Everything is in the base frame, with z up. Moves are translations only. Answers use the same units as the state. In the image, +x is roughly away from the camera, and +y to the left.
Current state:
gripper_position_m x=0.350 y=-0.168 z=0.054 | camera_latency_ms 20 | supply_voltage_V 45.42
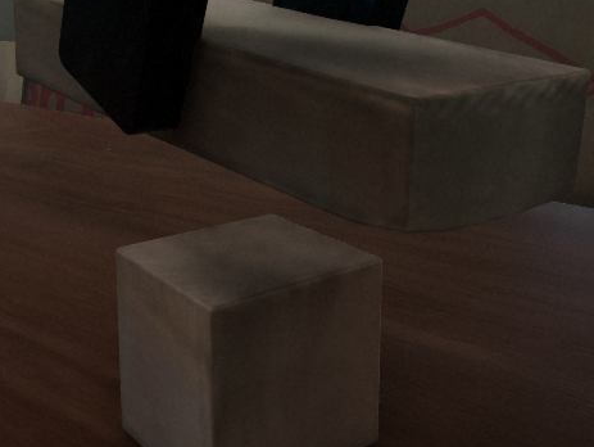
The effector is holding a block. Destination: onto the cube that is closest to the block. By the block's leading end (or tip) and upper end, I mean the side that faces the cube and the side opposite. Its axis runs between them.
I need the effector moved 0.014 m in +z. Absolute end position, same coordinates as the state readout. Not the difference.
x=0.350 y=-0.168 z=0.068
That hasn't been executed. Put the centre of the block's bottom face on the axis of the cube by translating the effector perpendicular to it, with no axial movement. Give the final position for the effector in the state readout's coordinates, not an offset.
x=0.351 y=-0.168 z=0.054
